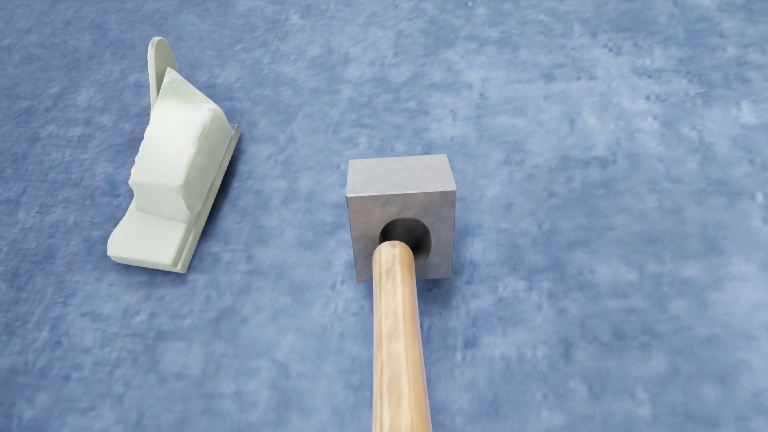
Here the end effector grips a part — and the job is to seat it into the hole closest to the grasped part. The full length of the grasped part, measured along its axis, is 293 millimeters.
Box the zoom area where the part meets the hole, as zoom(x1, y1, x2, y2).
zoom(210, 132, 510, 432)
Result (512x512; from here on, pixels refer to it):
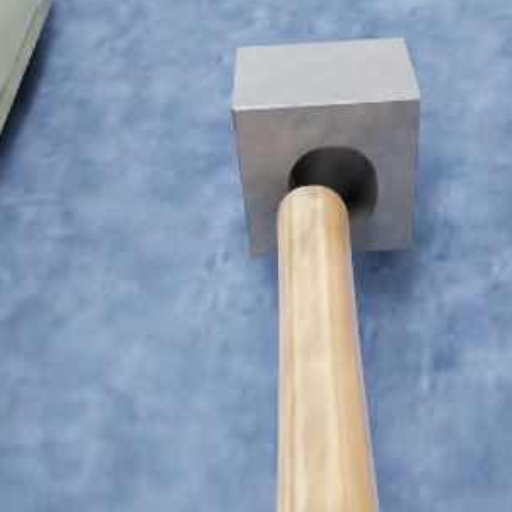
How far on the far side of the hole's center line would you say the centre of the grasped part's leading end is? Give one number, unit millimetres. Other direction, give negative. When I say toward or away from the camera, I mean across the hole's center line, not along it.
7.1
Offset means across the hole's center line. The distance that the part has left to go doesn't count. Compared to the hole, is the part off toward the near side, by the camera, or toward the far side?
Toward the far side, 7.1 mm.
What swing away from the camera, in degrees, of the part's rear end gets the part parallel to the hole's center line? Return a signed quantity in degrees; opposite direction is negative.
1
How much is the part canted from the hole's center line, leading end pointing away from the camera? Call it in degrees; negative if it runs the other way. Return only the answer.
1
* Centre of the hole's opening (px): (333, 191)
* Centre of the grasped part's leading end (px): (312, 218)
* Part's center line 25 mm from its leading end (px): (316, 281)
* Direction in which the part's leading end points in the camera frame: [-0.02, -0.57, 0.82]
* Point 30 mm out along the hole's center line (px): (340, 267)
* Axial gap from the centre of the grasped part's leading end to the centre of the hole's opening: 2.9 mm
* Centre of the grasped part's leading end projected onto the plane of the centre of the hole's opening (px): (312, 212)
